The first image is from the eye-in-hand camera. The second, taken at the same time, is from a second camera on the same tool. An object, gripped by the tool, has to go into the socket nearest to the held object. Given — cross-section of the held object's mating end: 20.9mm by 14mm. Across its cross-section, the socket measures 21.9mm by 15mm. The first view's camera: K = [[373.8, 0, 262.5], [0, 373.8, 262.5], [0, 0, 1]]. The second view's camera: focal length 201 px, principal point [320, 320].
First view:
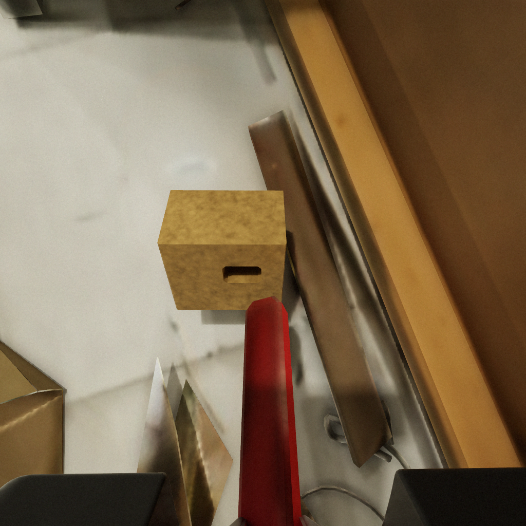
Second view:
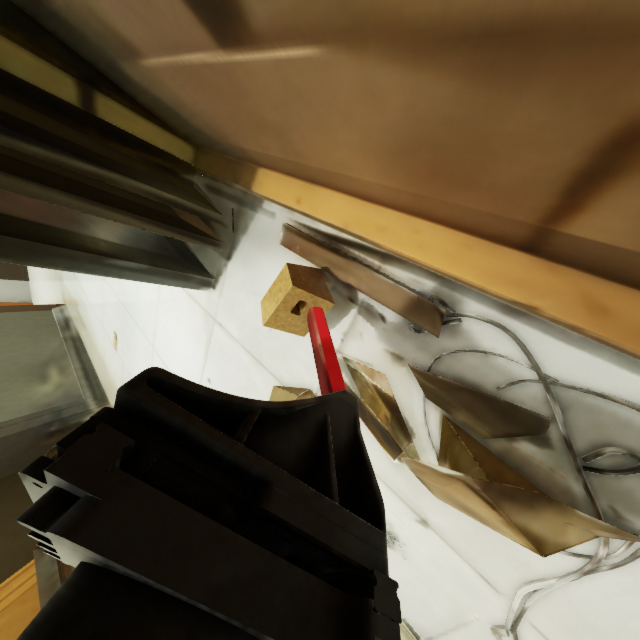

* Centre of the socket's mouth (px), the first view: [242, 274]
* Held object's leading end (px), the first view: [266, 304]
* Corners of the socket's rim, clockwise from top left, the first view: [221, 266], [261, 266], [261, 283], [223, 282]
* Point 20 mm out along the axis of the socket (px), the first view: [240, 303]
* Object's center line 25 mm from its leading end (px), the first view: [266, 342]
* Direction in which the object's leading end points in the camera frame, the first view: [0.00, -0.69, 0.72]
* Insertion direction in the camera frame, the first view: [0.00, -0.75, 0.66]
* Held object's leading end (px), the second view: [314, 311]
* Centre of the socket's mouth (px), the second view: [300, 308]
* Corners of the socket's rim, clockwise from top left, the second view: [299, 299], [310, 303], [300, 316], [289, 312]
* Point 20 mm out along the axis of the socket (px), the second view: [303, 320]
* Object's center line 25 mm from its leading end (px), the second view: [317, 327]
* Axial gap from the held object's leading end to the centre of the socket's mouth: 16.1 mm
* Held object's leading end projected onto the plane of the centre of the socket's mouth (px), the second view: [310, 301]
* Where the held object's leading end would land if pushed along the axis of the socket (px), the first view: [266, 281]
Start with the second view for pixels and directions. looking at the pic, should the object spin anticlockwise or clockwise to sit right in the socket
clockwise
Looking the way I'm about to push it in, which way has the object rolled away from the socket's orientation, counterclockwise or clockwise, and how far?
Counterclockwise, 22°.
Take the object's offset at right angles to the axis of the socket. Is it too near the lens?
Yes
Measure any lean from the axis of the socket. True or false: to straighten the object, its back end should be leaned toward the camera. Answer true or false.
false
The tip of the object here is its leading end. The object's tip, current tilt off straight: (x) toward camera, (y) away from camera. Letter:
y
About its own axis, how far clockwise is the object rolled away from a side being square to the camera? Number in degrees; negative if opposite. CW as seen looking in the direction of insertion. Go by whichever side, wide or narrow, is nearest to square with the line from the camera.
+24
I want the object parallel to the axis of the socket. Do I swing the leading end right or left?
Left
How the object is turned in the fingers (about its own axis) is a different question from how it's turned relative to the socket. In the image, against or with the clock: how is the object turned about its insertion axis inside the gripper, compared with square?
against the clock
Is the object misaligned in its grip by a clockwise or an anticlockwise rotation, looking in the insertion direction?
Anticlockwise
